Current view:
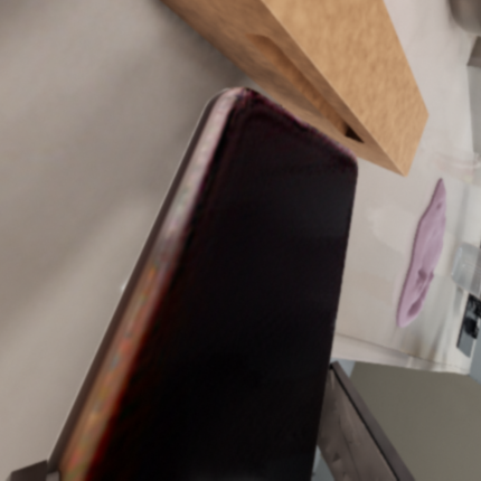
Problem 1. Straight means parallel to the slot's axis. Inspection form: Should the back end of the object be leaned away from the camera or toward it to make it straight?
The back end should be leaned 6° away from the camera.

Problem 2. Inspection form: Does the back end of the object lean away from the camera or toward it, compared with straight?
The back end leans 6° toward the camera.

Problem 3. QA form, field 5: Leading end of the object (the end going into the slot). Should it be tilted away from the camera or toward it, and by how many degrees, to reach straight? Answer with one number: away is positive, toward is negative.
-6°

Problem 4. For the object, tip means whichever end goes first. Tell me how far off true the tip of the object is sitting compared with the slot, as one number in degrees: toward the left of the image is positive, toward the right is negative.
14°
